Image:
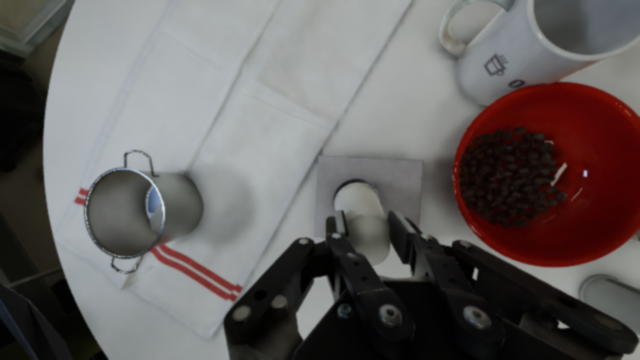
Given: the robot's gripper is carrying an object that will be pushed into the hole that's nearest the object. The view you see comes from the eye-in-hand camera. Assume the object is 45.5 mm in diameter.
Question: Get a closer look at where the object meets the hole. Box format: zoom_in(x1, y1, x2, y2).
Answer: zoom_in(300, 160, 410, 270)
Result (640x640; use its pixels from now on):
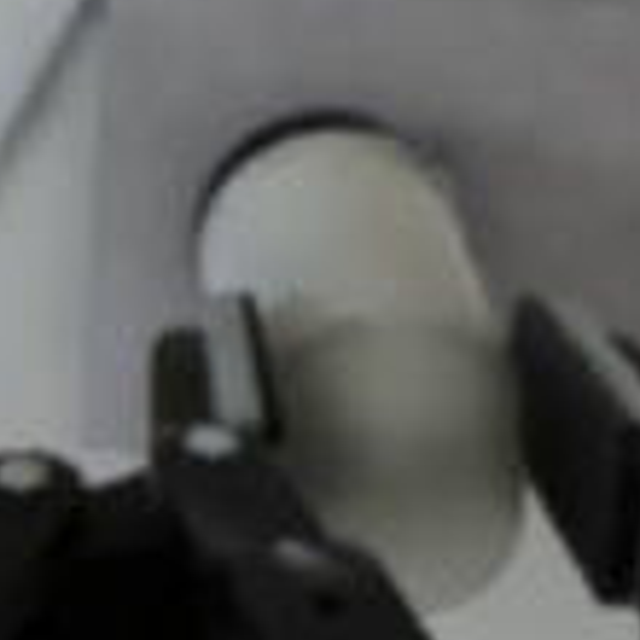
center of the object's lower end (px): (330, 252)
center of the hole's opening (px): (329, 247)
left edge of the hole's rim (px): (191, 245)

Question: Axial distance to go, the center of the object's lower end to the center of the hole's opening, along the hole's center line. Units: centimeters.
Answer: Hard to tell from nearly end-on: about 0.60 to 2.90 cm. A look from the side would settle it.
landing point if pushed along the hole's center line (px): (327, 246)

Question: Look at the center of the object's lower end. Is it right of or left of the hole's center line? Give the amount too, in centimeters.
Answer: left, 0.04 cm

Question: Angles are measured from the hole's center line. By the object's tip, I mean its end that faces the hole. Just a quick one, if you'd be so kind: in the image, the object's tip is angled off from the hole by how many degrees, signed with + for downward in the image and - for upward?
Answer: -20°

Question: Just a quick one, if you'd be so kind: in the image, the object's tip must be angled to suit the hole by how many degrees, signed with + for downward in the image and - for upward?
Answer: +20°

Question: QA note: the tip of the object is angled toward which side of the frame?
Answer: Left
